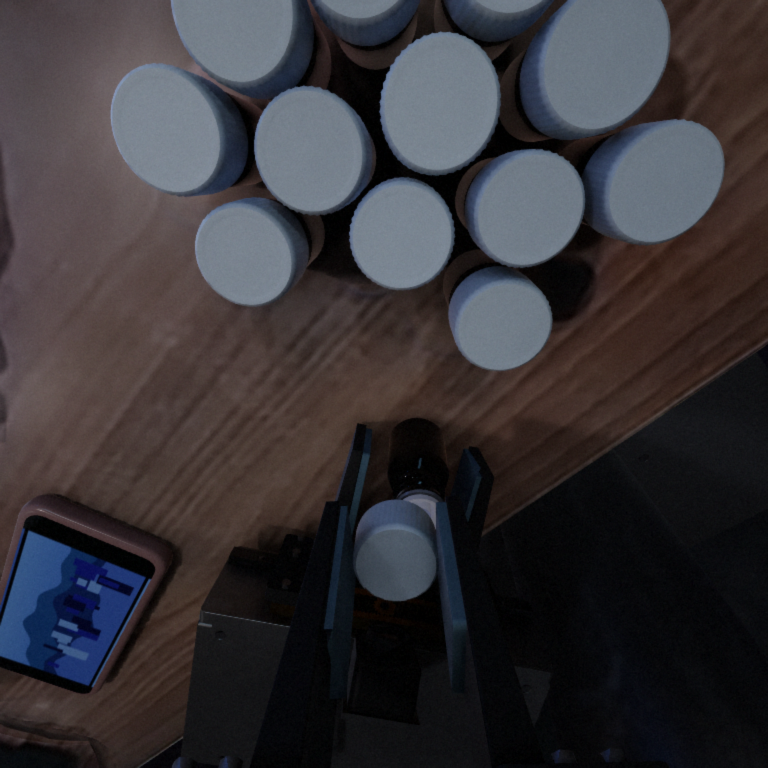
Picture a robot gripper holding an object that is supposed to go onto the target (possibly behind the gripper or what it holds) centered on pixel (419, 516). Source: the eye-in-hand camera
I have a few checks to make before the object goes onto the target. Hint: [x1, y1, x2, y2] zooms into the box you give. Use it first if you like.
[310, 450, 490, 630]
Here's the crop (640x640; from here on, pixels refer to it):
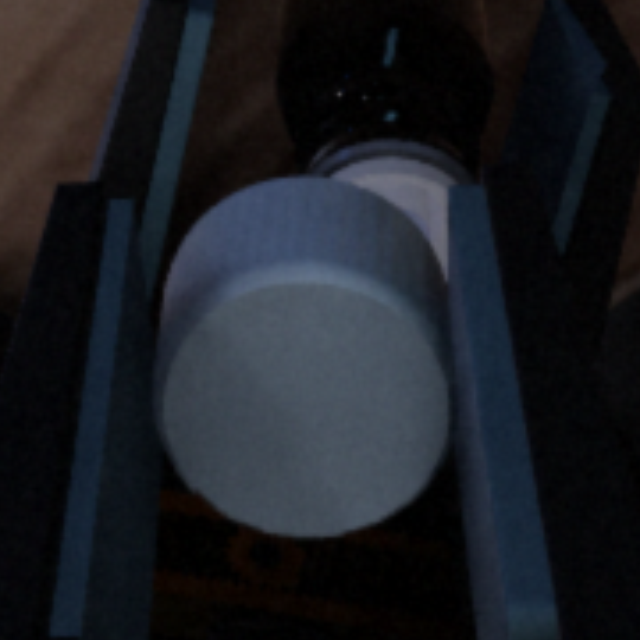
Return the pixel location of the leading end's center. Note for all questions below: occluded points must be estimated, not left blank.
(306, 306)
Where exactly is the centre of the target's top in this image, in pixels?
(390, 237)
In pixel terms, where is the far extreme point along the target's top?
(390, 299)
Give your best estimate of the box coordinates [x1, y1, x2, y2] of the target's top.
[306, 173, 475, 298]
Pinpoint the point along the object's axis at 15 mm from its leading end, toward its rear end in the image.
(305, 404)
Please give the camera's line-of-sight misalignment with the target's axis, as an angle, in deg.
45°
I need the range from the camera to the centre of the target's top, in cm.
15.9 cm
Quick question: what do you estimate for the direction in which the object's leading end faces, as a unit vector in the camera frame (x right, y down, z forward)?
[0.03, -0.21, 0.98]
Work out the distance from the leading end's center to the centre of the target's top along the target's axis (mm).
9.1 mm
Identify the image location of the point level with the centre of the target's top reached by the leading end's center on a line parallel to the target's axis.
(308, 235)
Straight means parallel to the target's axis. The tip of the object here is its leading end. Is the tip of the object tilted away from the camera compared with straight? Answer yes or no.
yes
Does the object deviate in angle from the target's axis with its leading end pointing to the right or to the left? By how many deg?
left, 1°
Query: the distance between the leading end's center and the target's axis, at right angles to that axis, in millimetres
8.4 mm
